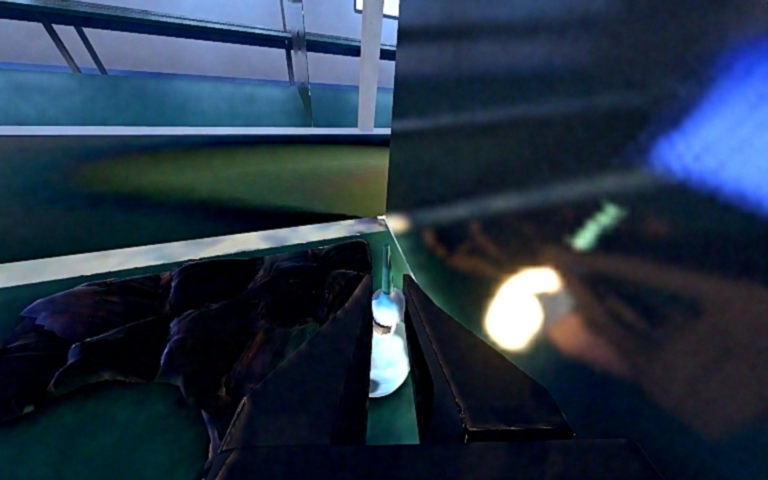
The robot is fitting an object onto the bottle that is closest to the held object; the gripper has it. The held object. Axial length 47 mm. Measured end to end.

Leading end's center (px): (388, 311)
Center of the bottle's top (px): (383, 316)
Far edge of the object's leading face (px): (391, 297)
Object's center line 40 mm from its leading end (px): (386, 257)
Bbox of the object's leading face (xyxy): [372, 296, 405, 327]
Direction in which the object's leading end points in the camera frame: [0.03, 0.72, 0.69]
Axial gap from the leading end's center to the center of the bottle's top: 5.6 mm
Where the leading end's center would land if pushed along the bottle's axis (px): (387, 316)
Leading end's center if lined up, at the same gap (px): (385, 310)
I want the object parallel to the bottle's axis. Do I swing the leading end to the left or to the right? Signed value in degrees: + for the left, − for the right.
8
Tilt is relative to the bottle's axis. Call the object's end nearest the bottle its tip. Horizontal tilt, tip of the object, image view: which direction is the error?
Right
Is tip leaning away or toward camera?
away
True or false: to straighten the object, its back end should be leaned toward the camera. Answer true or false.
false
